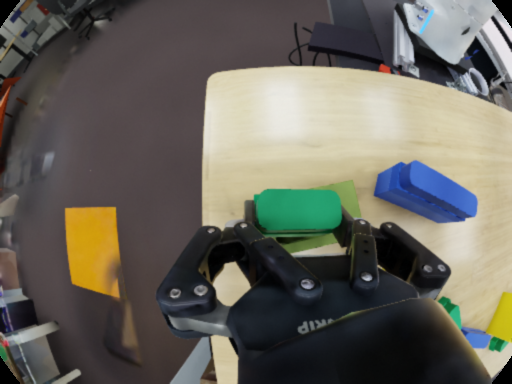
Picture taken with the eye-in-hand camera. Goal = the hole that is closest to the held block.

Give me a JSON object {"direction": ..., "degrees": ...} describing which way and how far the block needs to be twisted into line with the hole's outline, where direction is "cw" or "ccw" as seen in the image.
{"direction": "ccw", "degrees": 11}

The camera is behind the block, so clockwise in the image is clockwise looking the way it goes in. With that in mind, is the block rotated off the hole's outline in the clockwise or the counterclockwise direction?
It's rotated off in the clockwise direction.

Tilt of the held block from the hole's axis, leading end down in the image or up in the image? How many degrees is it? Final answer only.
6° down

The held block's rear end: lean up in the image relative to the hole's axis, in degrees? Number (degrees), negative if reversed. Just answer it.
+6

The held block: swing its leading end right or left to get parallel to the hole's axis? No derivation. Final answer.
Right

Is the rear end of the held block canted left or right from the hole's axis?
Right

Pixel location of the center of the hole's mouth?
[306, 222]

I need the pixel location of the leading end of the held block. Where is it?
[285, 220]

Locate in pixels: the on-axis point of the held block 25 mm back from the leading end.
[291, 216]

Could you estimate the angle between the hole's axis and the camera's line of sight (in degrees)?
9

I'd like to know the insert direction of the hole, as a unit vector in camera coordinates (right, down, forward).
[0.08, 0.16, 0.98]

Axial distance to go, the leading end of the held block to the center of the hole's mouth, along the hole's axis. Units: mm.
Hard to tell when looking along the axis: about 0 to 19 mm. A look from the side would settle it.

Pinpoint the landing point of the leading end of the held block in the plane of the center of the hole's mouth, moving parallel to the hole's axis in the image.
[285, 220]
